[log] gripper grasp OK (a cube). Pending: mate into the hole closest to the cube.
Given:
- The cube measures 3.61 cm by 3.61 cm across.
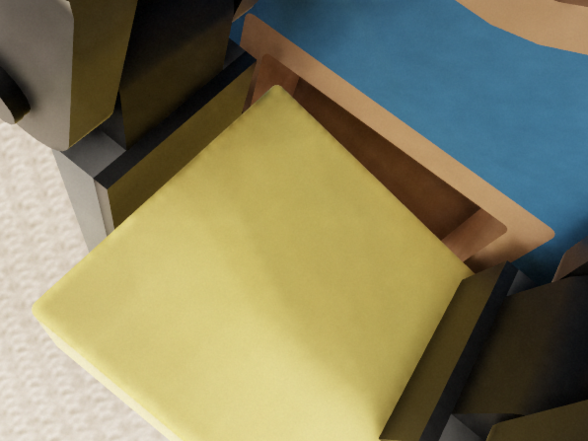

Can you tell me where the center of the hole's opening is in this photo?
(334, 211)
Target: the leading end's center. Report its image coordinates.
(320, 227)
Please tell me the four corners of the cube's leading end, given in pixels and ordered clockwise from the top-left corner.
(278, 79), (486, 281), (345, 317), (208, 191)
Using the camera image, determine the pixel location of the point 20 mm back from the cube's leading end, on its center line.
(242, 325)
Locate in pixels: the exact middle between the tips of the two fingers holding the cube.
(259, 301)
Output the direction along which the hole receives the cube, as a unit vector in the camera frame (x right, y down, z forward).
[0.56, -0.66, 0.50]
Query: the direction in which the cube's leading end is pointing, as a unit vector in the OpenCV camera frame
[0.56, -0.68, 0.47]
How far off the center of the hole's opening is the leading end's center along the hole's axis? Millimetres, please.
2.6 mm
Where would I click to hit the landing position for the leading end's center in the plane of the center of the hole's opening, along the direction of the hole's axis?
(328, 216)
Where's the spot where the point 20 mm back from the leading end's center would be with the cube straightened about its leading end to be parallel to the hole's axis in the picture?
(243, 324)
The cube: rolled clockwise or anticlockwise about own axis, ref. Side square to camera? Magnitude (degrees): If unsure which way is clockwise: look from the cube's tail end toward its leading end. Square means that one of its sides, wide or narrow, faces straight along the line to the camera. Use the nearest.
9.4° clockwise
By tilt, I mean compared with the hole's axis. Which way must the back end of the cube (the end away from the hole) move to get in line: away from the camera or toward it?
Toward it
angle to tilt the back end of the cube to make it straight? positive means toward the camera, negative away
+1.7°
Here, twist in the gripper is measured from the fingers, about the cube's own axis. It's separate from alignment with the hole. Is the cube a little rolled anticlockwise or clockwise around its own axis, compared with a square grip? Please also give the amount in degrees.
7.6° clockwise
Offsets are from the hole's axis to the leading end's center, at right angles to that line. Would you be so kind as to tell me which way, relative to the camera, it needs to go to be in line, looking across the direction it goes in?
Toward the camera
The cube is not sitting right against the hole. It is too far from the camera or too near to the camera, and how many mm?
Too far from the camera, by 2.1 mm.
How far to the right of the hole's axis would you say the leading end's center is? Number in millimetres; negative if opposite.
-0.1
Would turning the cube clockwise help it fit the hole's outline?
No.
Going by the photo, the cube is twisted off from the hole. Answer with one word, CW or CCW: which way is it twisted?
CW
